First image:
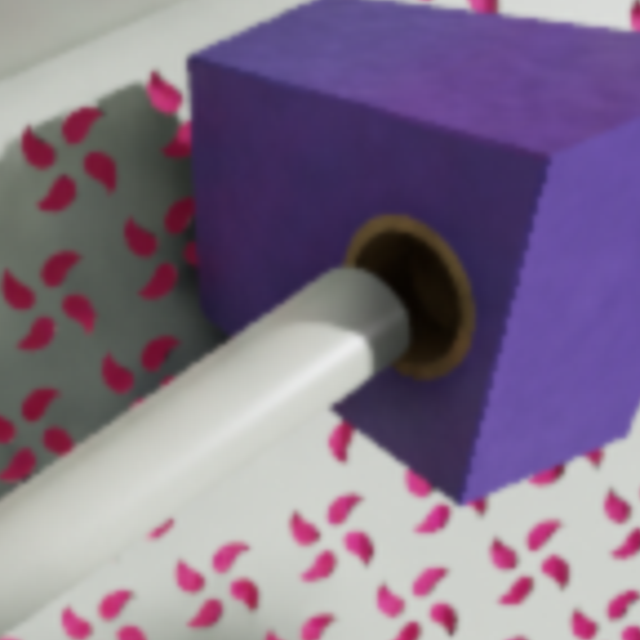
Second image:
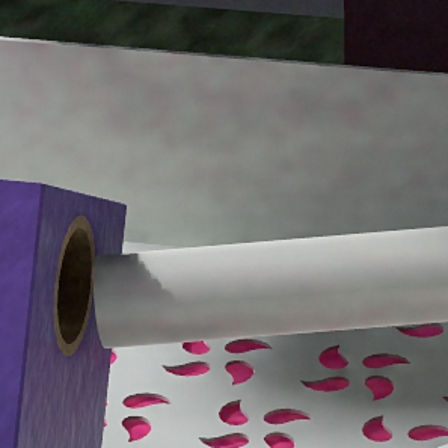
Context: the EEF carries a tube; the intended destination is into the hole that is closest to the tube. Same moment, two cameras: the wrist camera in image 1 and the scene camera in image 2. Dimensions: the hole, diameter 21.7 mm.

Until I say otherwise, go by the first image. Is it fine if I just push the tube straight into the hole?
Not yet. Swing the tube's rear end 11.4° up in the image and 3.9° away from the camera, pivoting on its leading end. Move the tube 3.1 mm toward the camera. Then slide it straight in.
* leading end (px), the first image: (360, 316)
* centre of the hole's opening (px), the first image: (402, 299)
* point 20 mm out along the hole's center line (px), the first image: (282, 351)
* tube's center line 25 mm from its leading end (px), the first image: (234, 404)
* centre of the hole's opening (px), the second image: (74, 285)
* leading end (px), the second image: (101, 301)
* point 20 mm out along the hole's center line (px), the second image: (178, 296)
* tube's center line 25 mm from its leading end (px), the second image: (234, 291)
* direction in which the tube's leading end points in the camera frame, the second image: [-0.99, 0.09, 0.13]
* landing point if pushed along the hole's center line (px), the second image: (76, 299)
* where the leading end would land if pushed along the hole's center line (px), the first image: (389, 303)
